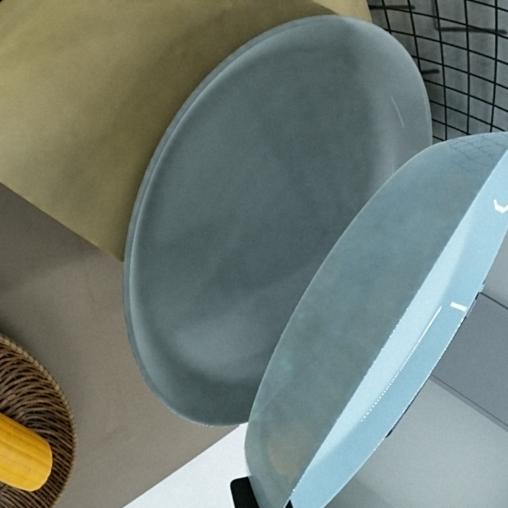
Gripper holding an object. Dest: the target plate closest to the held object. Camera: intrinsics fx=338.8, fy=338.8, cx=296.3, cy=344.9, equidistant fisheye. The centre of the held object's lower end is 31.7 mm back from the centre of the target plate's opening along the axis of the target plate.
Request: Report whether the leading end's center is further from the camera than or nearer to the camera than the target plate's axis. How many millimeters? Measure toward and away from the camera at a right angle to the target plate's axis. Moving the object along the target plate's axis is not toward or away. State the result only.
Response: Further, 11 mm
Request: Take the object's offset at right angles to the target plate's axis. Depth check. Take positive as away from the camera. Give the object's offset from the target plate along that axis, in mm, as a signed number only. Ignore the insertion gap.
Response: +11
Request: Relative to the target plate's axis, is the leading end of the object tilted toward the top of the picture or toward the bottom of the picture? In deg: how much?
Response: Up, 1.2°
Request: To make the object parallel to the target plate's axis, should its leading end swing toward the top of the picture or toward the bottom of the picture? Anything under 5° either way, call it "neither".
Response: neither
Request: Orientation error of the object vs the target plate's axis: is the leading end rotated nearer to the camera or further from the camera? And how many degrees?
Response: Nearer, 1.3°
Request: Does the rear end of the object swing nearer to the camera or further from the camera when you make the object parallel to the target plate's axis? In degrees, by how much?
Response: Nearer, 1.3°
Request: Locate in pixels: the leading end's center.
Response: (383, 328)
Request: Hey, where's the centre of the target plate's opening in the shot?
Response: (336, 248)
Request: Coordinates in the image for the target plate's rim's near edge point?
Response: (167, 143)
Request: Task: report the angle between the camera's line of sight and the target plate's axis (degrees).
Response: 62.1°
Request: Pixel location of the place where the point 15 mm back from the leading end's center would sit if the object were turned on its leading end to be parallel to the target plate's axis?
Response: (413, 347)
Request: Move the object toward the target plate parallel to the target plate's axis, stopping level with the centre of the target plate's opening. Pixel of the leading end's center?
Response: (325, 294)
